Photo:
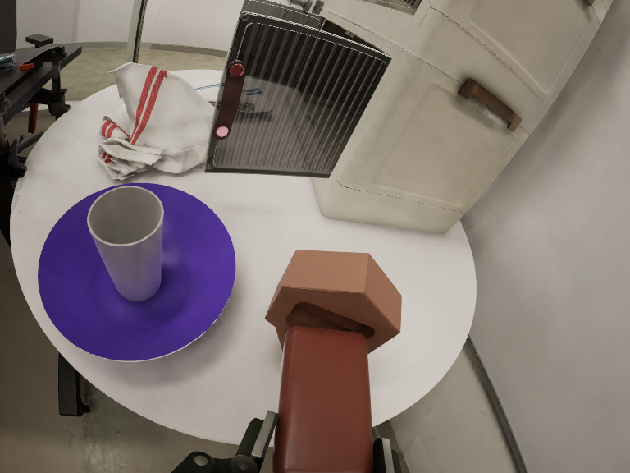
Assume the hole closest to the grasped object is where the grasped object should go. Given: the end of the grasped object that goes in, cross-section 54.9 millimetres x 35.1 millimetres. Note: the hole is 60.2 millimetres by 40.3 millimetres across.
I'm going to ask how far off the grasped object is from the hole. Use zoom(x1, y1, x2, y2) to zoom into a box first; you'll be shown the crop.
zoom(210, 243, 440, 473)
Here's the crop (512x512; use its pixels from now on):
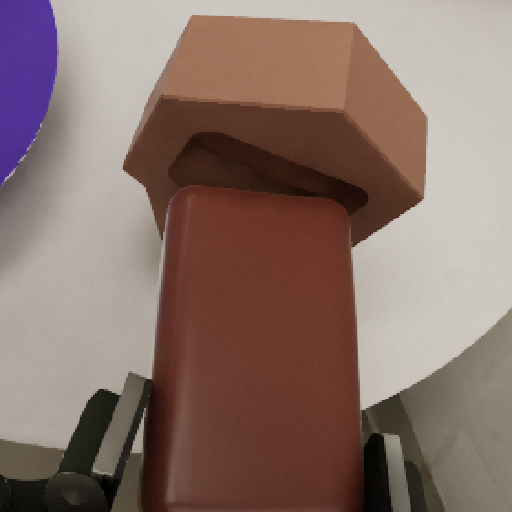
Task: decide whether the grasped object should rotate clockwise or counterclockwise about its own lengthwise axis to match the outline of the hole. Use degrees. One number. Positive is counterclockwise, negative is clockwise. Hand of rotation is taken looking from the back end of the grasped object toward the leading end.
-12.0
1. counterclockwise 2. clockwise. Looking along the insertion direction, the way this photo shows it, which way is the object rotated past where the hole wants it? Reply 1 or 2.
1
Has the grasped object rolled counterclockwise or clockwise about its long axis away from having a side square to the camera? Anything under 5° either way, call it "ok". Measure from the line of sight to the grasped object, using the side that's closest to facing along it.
Clockwise
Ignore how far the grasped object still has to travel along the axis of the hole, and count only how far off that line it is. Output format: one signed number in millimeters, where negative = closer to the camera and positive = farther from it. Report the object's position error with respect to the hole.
2
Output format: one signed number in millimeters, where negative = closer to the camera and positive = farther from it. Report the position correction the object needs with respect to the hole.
-2
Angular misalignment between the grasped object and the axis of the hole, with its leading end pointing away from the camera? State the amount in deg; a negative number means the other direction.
+1.2
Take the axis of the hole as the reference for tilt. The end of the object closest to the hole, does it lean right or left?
It leans left.
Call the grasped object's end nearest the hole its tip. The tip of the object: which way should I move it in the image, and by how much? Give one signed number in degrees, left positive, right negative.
-10.3°
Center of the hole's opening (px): [265, 188]
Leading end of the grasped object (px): [254, 210]
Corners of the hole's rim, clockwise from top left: [199, 123], [379, 194], [318, 238], [161, 179]
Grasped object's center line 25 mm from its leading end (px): [253, 282]
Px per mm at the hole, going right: 3.1
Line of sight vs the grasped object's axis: 61.7°
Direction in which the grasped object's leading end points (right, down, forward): [0.04, -0.66, 0.75]
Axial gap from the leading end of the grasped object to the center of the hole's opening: 8 mm
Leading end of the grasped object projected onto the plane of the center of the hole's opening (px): [259, 189]
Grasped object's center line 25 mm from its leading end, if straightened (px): [237, 280]
